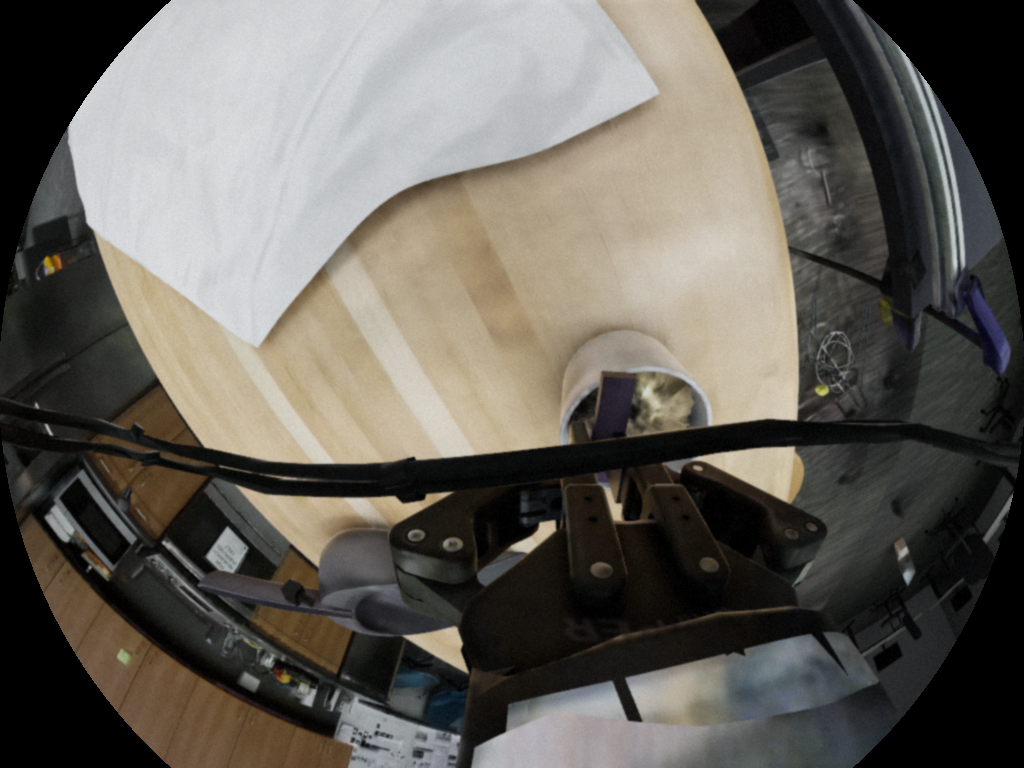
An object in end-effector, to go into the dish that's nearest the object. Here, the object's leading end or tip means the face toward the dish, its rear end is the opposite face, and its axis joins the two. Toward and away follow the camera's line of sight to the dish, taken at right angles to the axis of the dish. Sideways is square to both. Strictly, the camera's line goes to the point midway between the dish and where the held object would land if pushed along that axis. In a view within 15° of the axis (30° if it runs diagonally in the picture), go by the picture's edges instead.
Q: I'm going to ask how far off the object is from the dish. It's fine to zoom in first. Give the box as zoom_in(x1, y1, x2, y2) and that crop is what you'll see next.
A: zoom_in(440, 150, 860, 570)
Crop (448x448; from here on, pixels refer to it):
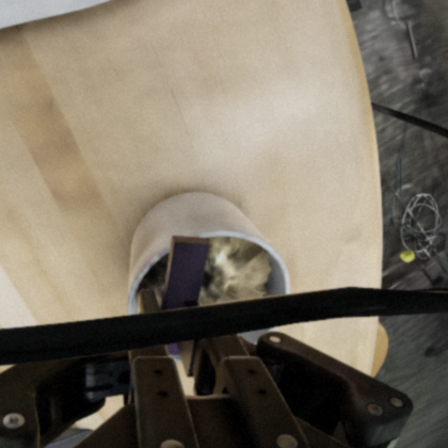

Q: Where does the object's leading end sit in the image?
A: (178, 295)

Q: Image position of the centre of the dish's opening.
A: (212, 307)

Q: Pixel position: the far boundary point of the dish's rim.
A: (224, 359)

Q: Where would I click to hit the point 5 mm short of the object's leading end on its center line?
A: (180, 300)

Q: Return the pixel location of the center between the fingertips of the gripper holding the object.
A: (163, 310)

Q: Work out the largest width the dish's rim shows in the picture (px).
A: 156 px

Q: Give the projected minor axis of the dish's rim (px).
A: 119 px

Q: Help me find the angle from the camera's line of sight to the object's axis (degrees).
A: 30°

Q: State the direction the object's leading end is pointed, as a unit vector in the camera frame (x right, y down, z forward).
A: [0.09, -0.37, 0.93]

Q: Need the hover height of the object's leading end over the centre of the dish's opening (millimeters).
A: 12.7 mm

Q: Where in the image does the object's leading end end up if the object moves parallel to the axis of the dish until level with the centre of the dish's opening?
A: (175, 278)

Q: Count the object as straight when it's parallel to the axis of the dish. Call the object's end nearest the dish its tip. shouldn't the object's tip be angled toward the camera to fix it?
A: yes

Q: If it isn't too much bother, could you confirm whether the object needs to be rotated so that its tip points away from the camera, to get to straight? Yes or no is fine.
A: No

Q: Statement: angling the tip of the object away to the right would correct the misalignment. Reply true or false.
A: true

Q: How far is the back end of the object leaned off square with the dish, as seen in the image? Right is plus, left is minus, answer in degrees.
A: 3°

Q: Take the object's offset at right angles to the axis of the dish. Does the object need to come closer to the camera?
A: No.

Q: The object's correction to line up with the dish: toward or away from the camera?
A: Away
